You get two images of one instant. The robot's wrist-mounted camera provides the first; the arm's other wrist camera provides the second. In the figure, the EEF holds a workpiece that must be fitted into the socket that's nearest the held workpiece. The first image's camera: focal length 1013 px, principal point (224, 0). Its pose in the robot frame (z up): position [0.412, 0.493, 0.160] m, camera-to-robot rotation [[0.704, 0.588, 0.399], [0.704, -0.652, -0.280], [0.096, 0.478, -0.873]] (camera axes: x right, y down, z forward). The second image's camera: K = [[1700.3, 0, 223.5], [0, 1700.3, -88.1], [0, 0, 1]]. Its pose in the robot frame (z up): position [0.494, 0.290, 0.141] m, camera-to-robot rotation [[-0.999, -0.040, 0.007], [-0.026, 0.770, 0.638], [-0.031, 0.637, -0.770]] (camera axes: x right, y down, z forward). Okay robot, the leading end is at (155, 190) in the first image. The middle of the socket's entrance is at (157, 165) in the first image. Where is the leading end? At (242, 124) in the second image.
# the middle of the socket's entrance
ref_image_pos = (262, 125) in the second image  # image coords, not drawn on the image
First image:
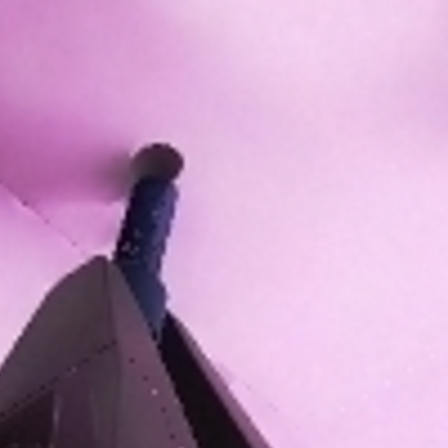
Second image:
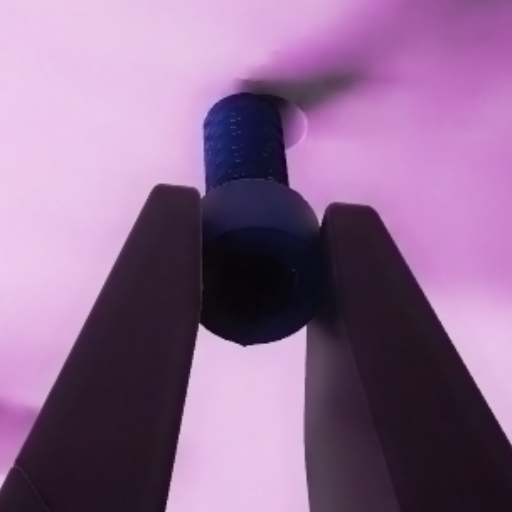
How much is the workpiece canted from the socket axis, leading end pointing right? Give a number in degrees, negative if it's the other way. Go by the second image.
-3.2
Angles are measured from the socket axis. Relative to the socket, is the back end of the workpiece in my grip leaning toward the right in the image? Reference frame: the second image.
Yes
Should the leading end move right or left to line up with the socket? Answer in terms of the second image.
right
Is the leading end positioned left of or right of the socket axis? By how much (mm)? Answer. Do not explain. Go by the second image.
2.1 mm left
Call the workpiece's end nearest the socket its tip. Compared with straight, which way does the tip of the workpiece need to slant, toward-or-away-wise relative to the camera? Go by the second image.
Toward the camera
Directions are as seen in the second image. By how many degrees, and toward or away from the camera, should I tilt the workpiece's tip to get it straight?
17.0 degrees, toward the camera.
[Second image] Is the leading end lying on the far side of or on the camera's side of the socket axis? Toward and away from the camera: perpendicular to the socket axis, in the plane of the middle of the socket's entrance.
camera's side
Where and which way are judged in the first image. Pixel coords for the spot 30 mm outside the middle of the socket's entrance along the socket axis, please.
(164, 292)
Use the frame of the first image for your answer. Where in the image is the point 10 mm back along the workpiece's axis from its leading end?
(143, 237)
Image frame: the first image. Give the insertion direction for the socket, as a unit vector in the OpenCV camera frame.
[-0.10, -0.48, 0.87]
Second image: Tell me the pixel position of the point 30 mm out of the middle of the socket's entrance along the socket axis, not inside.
(258, 372)
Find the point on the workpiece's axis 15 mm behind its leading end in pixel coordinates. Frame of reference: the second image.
(248, 205)
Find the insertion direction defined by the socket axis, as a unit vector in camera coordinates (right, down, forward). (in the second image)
[0.03, -0.64, 0.77]
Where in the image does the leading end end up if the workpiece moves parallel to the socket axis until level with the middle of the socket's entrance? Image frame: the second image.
(243, 106)
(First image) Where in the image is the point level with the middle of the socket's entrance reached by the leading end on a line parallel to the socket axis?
(155, 181)
